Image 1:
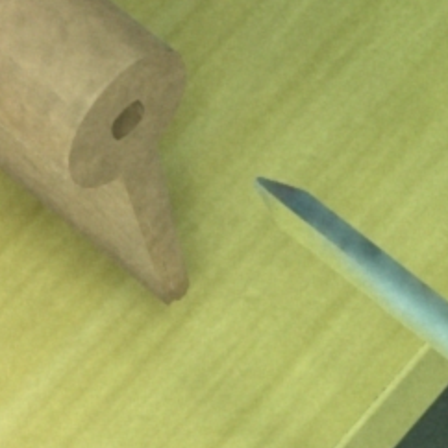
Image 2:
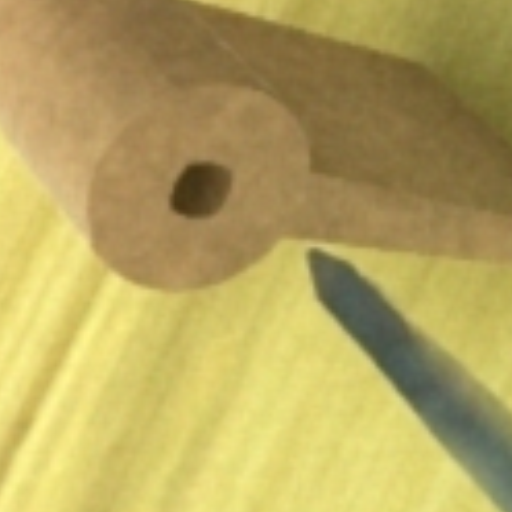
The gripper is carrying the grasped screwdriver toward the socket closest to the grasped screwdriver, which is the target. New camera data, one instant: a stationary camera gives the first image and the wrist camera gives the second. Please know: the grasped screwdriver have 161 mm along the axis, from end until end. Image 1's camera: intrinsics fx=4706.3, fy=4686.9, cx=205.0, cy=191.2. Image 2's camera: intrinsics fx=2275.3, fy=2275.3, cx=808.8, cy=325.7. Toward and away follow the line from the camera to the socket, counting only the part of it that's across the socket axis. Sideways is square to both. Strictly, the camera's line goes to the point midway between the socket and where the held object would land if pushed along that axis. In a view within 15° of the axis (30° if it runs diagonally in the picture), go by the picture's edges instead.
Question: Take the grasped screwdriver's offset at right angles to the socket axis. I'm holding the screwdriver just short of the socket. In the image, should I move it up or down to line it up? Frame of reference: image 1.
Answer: down

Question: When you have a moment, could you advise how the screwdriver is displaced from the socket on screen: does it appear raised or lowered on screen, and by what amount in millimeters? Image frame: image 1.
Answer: Raised, 4.1 mm

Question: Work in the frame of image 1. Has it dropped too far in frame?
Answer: No

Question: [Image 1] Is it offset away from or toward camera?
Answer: Away

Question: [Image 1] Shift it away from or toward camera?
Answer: Toward
